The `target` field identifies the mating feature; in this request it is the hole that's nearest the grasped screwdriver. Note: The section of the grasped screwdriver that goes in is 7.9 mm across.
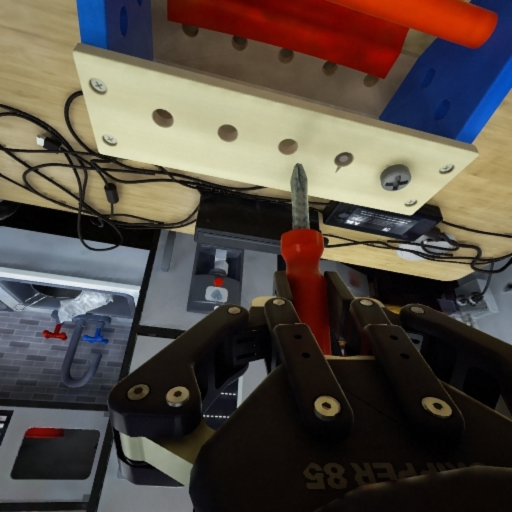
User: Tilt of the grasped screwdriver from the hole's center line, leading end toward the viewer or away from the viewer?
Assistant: toward
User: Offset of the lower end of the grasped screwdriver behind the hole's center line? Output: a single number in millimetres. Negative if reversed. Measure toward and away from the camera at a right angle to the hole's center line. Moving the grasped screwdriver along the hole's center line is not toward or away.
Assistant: +5
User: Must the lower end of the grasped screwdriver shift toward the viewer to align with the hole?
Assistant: yes
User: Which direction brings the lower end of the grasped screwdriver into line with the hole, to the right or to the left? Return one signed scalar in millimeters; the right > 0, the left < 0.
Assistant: -6
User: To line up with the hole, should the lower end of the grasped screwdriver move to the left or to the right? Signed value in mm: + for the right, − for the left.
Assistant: -6
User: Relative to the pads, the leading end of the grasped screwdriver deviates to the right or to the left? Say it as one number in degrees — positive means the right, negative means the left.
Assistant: +1
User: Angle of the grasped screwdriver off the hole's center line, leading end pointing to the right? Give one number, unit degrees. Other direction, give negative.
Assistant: 0
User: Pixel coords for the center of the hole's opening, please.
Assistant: [288, 147]
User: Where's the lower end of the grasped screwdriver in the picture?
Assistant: [298, 164]
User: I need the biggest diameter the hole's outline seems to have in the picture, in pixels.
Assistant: 19
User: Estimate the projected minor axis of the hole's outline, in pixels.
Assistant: 15
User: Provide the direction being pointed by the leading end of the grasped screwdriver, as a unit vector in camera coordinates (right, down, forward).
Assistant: [0.02, -0.93, 0.36]
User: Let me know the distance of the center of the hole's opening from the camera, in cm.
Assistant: 21.4 cm
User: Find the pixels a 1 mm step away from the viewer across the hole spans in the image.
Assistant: 1.2
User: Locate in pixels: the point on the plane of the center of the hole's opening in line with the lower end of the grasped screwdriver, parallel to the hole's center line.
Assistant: [297, 152]
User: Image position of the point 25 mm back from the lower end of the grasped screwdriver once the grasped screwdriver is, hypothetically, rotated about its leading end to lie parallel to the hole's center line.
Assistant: [299, 194]
